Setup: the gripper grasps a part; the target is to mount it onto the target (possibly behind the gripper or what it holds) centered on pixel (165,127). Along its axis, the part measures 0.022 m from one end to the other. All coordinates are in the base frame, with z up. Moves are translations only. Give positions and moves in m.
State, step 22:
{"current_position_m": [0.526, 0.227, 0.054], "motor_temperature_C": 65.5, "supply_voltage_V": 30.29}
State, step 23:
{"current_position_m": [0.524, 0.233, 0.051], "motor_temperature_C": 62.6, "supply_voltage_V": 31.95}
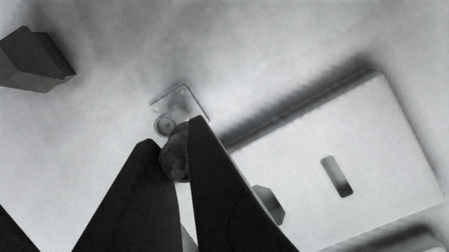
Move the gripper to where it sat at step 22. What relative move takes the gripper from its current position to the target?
[0.002, -0.006, 0.003]

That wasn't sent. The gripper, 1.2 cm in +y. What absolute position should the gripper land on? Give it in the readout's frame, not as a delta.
[0.524, 0.245, 0.051]

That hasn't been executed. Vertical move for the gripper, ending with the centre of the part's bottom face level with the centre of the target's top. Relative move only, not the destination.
[0.000, 0.000, -0.001]
